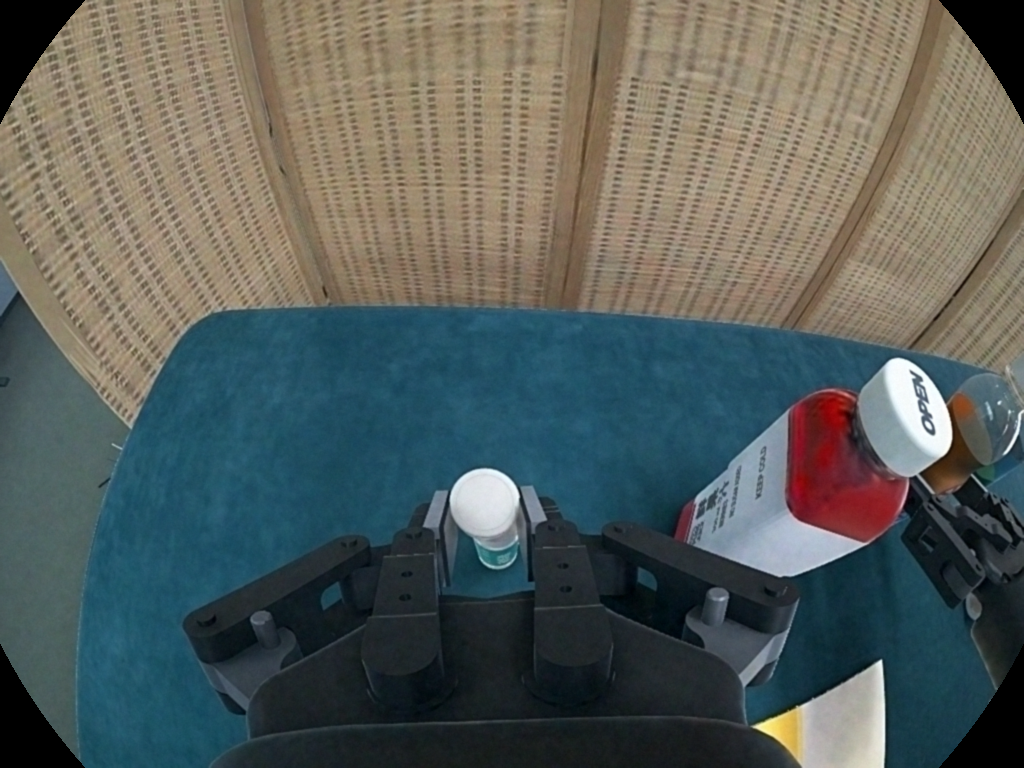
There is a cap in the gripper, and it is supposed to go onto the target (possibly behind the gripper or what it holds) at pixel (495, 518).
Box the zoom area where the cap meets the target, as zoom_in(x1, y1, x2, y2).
zoom_in(420, 470, 530, 580)
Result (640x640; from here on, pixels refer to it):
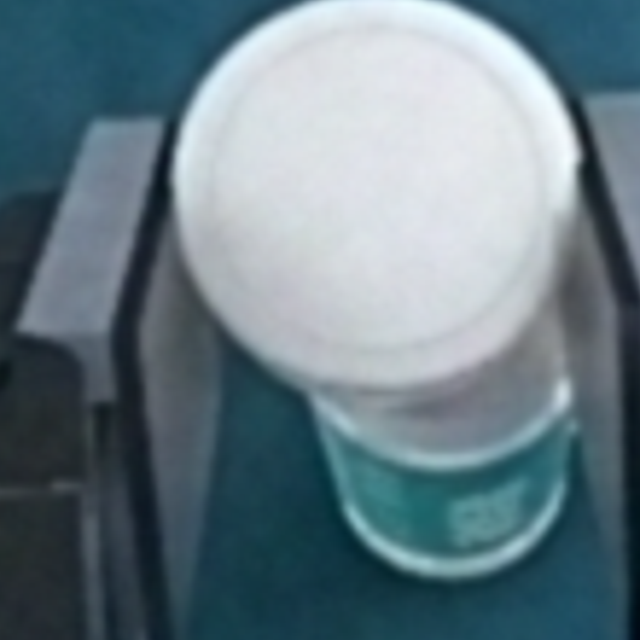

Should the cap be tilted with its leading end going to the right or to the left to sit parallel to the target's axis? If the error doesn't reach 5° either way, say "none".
none

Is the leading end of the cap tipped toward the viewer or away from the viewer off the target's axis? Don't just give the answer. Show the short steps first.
Leading end at (379, 236)
20 mm back along its center line: (377, 200)
If it were straight, that would be at (366, 148)
The difference has a component of 51.5 px toward the viewer
At about 14.86 px/mm, that's 51.5 / 14.86 = 3.5 mm
Its upper end leans asin(3.5 / 20) = 10° that way, so its leading end points away from the viewer
Final answer: away

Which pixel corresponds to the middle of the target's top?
(439, 282)

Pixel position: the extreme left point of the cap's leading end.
(204, 252)

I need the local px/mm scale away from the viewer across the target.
12.4

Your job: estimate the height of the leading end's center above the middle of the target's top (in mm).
12.9 mm

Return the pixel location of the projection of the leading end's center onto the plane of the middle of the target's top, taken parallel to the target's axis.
(387, 282)
